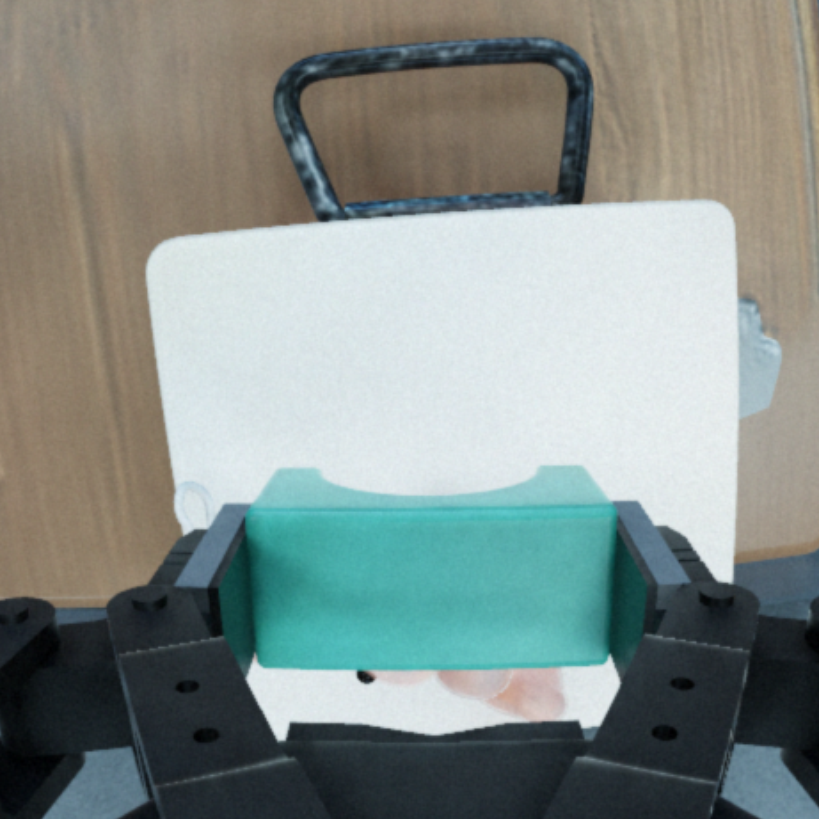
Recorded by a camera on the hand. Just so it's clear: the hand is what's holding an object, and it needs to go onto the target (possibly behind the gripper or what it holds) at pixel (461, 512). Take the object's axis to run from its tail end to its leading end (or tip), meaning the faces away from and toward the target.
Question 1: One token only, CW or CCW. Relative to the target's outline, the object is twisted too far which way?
CW
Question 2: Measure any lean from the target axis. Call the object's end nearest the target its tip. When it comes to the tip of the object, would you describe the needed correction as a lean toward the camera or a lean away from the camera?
Toward
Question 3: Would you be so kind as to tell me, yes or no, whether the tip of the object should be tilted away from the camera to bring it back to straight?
No
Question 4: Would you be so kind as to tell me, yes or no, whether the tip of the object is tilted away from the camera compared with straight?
Yes
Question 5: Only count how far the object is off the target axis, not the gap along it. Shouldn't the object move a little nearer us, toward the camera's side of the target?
No
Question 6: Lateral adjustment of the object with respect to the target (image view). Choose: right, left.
Right
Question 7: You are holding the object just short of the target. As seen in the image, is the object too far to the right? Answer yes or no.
No
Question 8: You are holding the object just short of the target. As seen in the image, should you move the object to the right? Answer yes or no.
Yes
